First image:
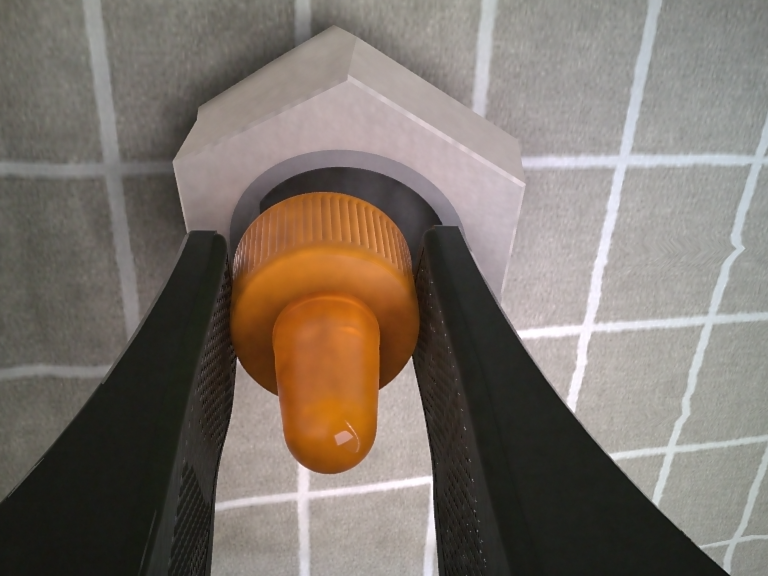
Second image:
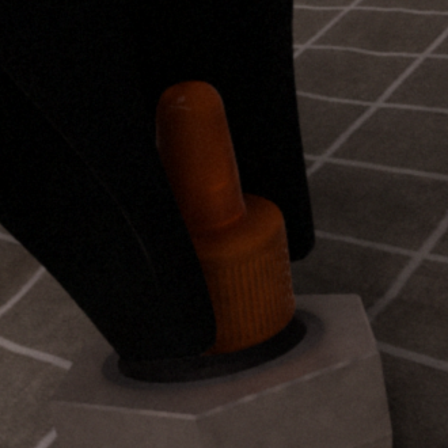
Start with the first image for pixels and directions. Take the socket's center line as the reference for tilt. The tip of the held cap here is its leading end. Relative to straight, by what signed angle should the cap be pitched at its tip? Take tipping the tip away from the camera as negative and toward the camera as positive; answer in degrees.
+13.7°
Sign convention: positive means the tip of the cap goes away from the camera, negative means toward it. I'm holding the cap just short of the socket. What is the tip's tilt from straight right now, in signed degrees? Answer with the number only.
13.7
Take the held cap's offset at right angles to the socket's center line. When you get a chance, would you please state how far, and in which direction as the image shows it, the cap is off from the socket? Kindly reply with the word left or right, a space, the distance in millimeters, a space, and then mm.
left 3.7 mm
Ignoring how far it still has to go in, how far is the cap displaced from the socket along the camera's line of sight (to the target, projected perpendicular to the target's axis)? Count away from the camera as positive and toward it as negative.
+0.8 mm
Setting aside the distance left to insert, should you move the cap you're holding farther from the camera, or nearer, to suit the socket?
Nearer
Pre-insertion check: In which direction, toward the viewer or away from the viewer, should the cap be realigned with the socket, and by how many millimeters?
Toward the viewer, 0.8 mm
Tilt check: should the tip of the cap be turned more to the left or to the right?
right
